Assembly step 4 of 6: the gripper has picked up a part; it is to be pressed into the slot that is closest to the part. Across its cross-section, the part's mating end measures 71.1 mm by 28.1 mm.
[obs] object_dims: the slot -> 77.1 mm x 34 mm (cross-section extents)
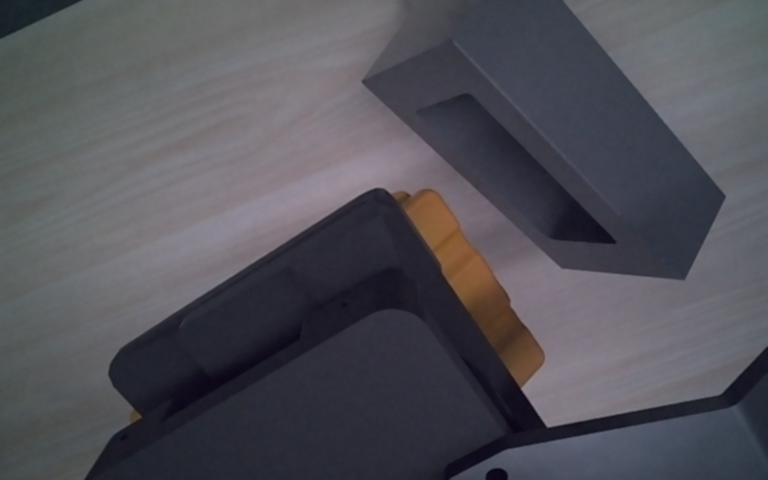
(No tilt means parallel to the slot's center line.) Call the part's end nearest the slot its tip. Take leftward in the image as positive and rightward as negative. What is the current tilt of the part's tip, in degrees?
-15°
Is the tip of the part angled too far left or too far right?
Too far right
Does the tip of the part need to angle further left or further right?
Further left
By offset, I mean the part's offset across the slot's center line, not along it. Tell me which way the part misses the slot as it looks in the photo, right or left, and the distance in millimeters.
Right, 4.2 millimeters
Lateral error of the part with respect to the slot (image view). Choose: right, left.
Right
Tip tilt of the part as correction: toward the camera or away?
As correction, the tip should be tilted 5° toward the camera.
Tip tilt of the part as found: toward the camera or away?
As found, the tip is tilted 5° away from the camera.
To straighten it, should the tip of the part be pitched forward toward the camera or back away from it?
The tip should be pitched forward toward the camera.
